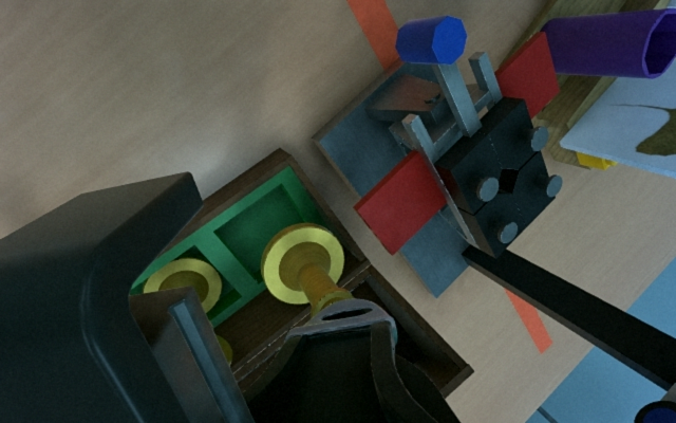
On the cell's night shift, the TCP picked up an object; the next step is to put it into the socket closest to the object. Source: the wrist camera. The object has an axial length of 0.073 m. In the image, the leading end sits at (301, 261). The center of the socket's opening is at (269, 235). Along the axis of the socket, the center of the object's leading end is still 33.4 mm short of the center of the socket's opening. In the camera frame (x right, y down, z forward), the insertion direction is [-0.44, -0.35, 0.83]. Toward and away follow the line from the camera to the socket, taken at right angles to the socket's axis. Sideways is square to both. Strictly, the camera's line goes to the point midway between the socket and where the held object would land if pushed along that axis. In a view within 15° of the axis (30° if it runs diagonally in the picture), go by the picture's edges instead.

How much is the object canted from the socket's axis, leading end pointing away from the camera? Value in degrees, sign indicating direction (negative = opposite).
+6
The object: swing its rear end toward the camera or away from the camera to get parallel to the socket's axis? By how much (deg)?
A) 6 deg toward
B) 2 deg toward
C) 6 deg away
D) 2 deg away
C
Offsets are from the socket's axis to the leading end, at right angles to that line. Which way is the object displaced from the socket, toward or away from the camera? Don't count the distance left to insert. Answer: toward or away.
away
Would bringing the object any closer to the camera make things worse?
No
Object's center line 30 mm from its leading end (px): (322, 292)
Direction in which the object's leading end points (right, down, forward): [-0.36, -0.30, 0.88]
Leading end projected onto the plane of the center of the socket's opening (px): (279, 234)
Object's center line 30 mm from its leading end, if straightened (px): (328, 294)
